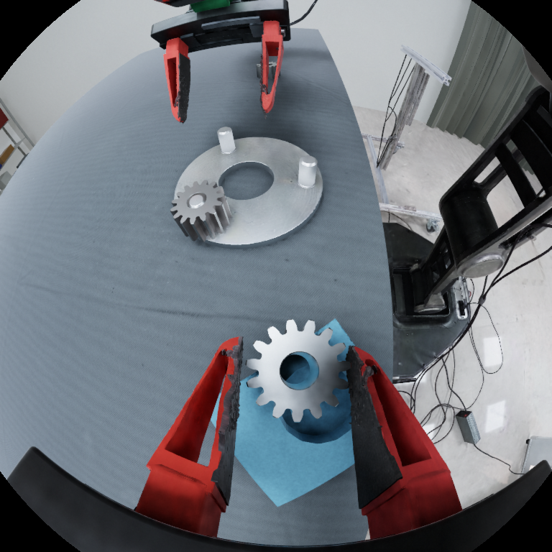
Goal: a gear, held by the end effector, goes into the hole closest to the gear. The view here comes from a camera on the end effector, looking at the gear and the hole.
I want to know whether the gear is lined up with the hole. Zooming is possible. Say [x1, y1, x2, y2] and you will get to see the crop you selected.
[180, 280, 400, 500]
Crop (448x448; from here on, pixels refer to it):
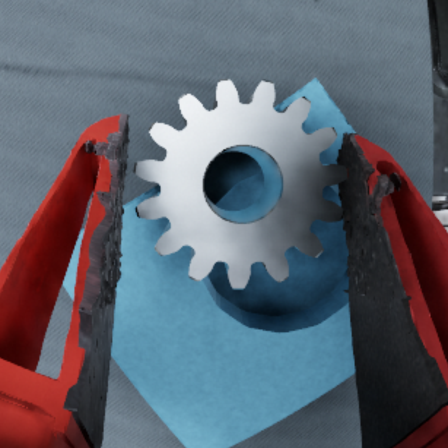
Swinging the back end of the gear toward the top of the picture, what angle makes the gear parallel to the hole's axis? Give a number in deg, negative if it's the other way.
0.4
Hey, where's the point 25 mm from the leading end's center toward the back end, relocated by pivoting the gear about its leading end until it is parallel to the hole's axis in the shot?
(239, 183)
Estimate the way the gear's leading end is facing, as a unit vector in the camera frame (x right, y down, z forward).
[0.01, 0.37, 0.93]
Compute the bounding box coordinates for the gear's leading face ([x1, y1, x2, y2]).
[147, 97, 317, 263]
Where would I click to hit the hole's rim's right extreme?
(371, 244)
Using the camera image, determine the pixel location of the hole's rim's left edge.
(197, 254)
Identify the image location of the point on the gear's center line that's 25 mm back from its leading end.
(242, 184)
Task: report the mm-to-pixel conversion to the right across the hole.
3.9
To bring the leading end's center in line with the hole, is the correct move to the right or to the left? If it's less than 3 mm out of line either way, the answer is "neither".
Right
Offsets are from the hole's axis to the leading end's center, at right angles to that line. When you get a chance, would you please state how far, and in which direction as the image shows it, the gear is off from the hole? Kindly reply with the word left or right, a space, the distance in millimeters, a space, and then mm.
left 13.4 mm
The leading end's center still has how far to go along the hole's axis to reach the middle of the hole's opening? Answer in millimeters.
Hard to tell when looking along the axis: roughly 0 to 11 mm. A side view would settle it.
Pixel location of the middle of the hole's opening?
(287, 252)
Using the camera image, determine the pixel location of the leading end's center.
(233, 181)
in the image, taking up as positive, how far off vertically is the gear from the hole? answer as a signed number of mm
+19.0 mm
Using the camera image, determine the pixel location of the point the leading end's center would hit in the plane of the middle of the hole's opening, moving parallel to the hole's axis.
(232, 180)
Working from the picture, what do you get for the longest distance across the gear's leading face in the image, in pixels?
171 px
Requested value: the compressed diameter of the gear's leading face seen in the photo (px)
166 px
